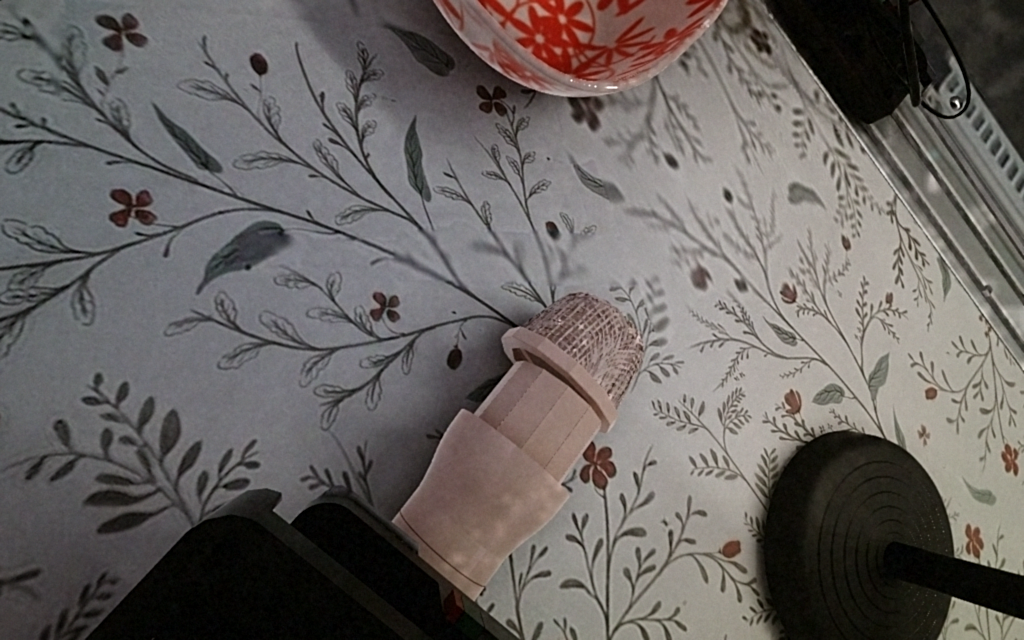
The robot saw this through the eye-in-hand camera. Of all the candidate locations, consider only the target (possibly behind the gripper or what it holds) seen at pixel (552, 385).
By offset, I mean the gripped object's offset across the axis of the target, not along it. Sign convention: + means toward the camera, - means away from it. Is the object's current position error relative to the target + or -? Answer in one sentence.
The error is +.

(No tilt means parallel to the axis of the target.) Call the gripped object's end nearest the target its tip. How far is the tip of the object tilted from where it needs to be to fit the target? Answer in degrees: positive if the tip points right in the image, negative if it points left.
-3.6°

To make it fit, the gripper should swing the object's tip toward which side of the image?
Right

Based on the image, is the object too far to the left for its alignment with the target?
No

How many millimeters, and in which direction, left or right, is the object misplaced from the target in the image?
3.4 mm, right
